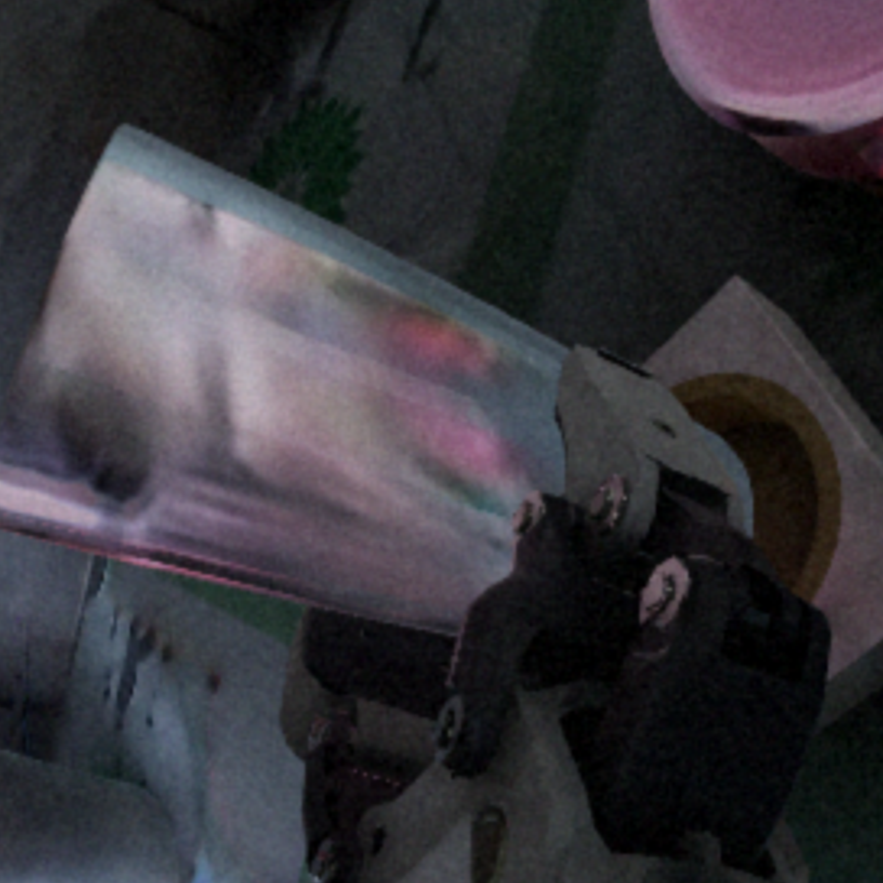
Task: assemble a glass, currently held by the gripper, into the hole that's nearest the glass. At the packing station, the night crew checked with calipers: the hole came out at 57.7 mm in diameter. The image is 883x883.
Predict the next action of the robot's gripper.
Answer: Tilt the glass's back end 18° closer to the camera, pivoting on its leading end. Move the glass 9 mm up in the image and 4 mm farther from the camera. Then push it straight in.
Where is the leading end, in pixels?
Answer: (671, 551)
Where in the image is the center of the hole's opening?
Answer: (702, 517)
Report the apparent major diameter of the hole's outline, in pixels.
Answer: 255
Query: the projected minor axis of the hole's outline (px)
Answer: 210
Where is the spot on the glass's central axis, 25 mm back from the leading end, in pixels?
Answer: (577, 516)
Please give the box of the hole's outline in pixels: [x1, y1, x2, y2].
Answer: [601, 395, 817, 645]
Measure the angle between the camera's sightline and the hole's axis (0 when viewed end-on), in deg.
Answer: 35
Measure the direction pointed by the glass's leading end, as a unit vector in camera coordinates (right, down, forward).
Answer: [0.84, 0.30, 0.46]
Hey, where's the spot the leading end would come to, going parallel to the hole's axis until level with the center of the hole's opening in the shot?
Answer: (701, 561)
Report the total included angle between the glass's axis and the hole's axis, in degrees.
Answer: 18
